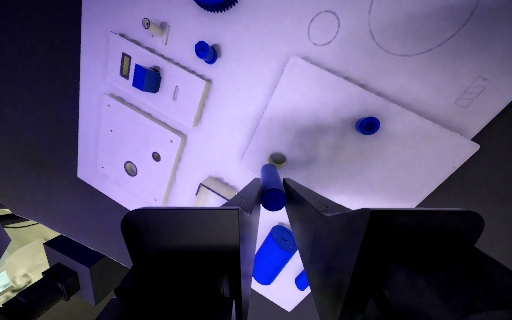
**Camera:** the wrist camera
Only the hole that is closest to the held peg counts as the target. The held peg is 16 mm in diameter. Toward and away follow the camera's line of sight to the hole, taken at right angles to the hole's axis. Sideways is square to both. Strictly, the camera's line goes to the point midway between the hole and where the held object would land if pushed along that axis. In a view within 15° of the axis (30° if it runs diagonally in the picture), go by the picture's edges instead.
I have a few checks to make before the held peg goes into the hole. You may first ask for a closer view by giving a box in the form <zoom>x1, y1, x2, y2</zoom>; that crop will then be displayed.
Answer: <zoom>210, 130, 310, 230</zoom>
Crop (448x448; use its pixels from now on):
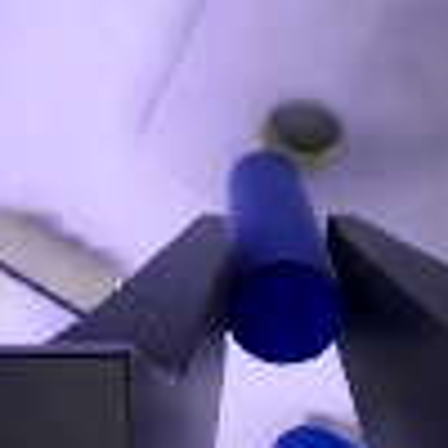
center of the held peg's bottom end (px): (264, 186)
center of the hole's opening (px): (300, 136)
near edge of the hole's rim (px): (316, 101)
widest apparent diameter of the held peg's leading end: 79 px
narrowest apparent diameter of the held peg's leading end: 73 px
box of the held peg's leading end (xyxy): [225, 149, 304, 222]
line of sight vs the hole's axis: 17°
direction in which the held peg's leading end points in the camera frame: [0.03, -0.28, 0.96]
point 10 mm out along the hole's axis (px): (295, 150)
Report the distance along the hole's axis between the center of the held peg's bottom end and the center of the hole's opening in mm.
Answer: Can't tell exactly at this size: about 1 to 16 mm. A closer look would help.
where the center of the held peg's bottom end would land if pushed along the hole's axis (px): (271, 172)
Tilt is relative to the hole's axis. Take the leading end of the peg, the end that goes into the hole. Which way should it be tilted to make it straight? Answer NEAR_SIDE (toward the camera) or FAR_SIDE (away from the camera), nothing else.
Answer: NEAR_SIDE
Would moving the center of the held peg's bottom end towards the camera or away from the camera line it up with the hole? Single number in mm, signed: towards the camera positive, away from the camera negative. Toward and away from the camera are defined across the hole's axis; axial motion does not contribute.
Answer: 10
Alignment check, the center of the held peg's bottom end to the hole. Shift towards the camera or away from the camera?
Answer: towards
